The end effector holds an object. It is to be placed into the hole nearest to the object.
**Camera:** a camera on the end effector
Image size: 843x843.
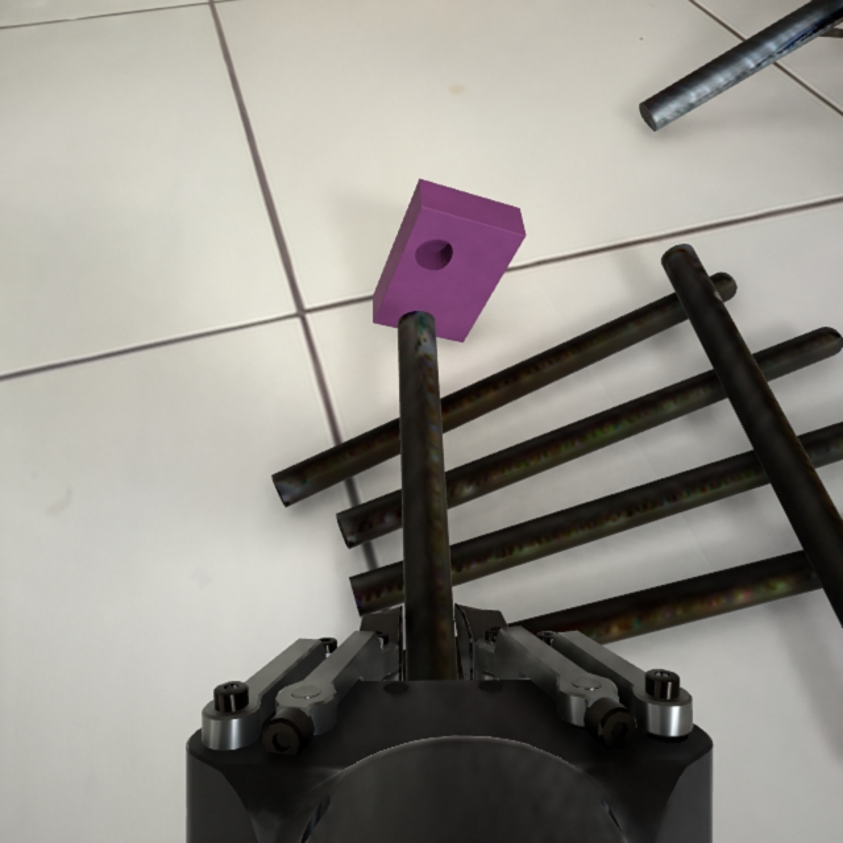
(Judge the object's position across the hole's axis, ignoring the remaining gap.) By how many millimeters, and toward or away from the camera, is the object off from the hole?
10 mm away from the camera.
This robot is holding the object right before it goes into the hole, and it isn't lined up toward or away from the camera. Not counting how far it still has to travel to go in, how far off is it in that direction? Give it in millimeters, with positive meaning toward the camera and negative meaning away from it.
-10 mm
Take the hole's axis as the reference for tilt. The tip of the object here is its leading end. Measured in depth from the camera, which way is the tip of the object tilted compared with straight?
Toward the camera
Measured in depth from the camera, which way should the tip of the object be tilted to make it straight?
Away from the camera
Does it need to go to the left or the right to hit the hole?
right
